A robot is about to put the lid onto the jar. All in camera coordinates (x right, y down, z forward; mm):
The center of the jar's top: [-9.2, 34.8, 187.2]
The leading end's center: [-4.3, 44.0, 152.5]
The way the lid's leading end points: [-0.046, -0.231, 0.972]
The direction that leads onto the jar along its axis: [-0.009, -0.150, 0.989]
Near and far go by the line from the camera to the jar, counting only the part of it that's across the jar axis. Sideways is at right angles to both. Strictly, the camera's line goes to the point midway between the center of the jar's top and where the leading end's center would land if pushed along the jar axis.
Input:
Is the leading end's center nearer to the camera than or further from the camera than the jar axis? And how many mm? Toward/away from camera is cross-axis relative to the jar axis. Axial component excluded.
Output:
3.5 mm further
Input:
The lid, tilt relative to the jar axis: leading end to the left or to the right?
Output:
Left
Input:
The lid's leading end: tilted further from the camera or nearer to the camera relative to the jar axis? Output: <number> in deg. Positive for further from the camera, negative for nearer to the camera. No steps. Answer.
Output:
-5
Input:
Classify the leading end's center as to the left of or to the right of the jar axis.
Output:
Right
